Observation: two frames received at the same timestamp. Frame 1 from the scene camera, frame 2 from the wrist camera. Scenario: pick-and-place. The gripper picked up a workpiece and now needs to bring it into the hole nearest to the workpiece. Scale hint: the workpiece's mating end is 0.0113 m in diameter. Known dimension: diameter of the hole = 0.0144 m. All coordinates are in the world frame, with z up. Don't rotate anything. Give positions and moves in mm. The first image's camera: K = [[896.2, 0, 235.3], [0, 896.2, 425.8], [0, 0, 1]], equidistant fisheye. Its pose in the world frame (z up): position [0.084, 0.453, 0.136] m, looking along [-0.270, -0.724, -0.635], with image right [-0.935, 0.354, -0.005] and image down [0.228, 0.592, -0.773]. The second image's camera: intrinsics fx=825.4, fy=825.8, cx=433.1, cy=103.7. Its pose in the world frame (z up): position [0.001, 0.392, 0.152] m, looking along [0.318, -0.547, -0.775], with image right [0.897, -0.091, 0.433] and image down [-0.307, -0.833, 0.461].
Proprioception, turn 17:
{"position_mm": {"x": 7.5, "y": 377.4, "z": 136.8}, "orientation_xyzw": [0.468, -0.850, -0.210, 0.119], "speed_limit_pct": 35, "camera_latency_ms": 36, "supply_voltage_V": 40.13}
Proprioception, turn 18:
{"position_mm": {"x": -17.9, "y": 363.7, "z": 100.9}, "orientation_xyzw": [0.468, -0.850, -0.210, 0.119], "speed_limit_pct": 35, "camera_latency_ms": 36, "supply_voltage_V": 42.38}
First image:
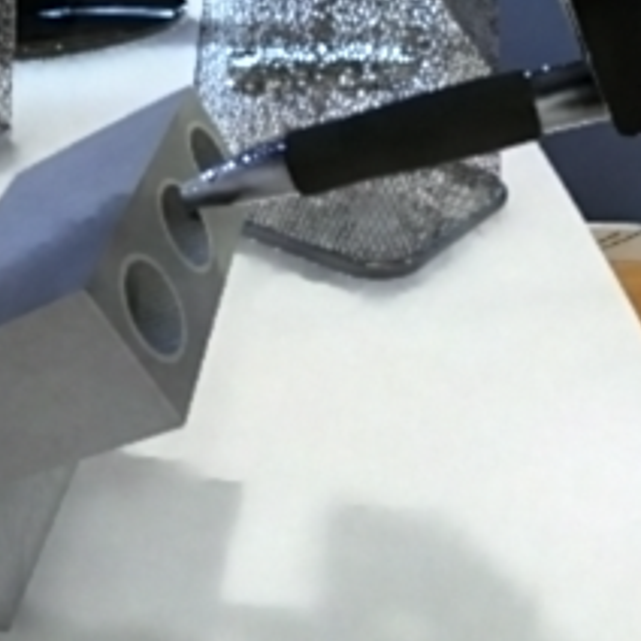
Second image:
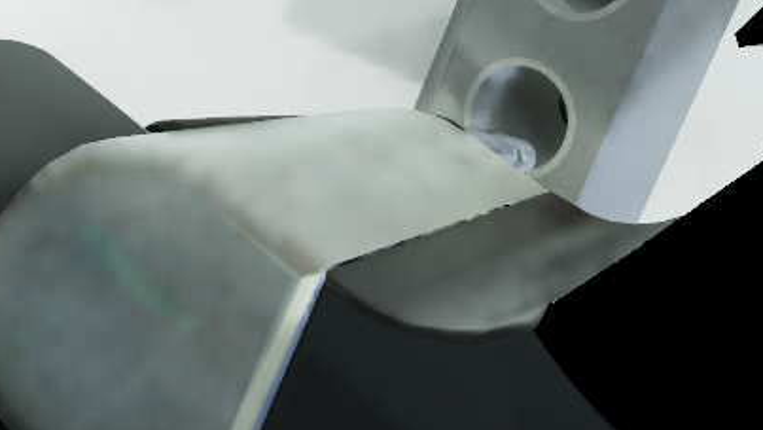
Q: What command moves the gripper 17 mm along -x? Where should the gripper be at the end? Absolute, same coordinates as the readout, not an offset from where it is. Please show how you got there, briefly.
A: Now at {"x": -17.9, "y": 363.7, "z": 100.9}
Move by {"x": -17.0, "y": 0.0, "z": 0.0}
x: -17.9 - 17.0 = -34.9
y: 363.7 + 0.0 = 363.7
z: 100.9 + 0.0 = 100.9
Answer: {"x": -34.9, "y": 363.7, "z": 100.9}
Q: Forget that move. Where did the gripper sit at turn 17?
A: {"x": 7.5, "y": 377.4, "z": 136.8}
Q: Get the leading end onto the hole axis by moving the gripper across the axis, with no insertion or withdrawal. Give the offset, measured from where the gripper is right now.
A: {"x": 0.7, "y": 4.1, "z": -2.8}
